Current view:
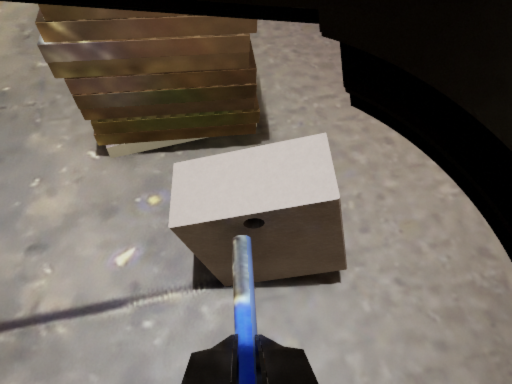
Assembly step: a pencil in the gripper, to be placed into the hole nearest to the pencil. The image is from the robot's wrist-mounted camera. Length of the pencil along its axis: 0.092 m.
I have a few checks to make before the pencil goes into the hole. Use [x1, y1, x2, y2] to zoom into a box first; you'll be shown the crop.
[180, 200, 300, 320]
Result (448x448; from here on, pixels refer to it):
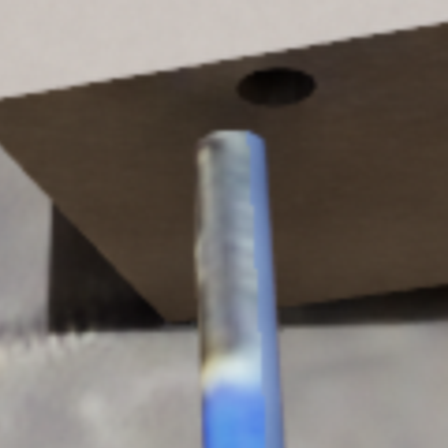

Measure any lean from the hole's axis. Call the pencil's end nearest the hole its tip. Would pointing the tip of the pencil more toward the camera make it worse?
No

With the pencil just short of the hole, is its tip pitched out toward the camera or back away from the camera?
Back away from the camera

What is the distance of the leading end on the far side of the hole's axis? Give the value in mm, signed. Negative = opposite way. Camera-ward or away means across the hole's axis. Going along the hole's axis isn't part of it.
4.6

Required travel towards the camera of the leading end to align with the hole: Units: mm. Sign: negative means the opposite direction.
4.6

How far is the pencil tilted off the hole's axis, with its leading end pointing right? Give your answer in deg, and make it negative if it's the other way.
-1

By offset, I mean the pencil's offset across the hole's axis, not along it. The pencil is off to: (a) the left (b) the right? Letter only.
a

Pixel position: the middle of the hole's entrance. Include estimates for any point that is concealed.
[276, 87]

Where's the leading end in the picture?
[229, 148]

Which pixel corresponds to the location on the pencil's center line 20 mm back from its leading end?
[237, 313]

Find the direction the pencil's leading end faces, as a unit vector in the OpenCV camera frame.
[-0.07, -0.80, 0.60]

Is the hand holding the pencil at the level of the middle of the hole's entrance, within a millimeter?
No

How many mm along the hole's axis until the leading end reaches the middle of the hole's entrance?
5.2 mm

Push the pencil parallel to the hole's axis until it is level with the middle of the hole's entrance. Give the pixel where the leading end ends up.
[227, 109]
